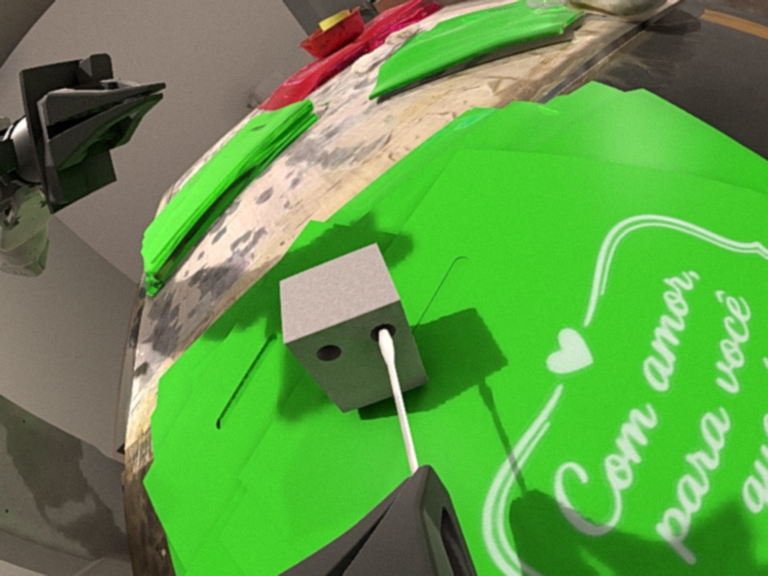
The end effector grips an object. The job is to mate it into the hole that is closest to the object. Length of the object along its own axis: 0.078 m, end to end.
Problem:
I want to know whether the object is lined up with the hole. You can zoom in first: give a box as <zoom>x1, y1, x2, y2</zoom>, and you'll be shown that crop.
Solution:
<zoom>340, 290, 450, 400</zoom>
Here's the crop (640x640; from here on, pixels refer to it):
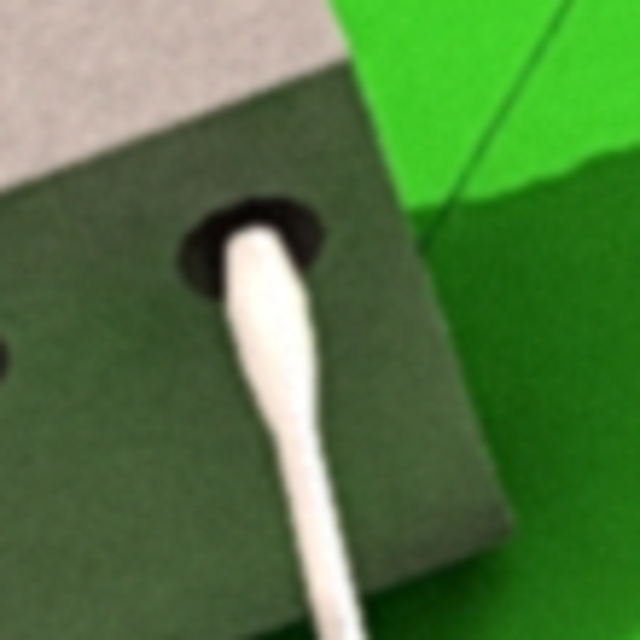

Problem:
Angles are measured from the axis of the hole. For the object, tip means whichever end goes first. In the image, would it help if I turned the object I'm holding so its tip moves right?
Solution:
No

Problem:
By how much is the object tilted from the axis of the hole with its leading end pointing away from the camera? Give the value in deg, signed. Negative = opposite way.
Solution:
-1

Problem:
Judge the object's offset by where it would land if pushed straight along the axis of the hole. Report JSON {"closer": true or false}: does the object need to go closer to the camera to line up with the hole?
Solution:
{"closer": false}

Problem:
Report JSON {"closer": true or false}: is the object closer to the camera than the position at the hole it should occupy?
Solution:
{"closer": true}

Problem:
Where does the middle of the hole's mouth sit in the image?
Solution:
(251, 250)

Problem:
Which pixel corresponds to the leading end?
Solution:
(250, 232)

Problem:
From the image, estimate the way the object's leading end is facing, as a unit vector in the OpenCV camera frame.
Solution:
[-0.17, -0.69, 0.71]

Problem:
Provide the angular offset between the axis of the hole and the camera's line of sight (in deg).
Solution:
51

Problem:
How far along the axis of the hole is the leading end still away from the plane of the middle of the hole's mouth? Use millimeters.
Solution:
2 mm

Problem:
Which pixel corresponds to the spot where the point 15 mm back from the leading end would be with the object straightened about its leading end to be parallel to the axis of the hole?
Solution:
(312, 413)

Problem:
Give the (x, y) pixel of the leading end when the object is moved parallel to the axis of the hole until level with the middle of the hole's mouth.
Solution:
(243, 212)
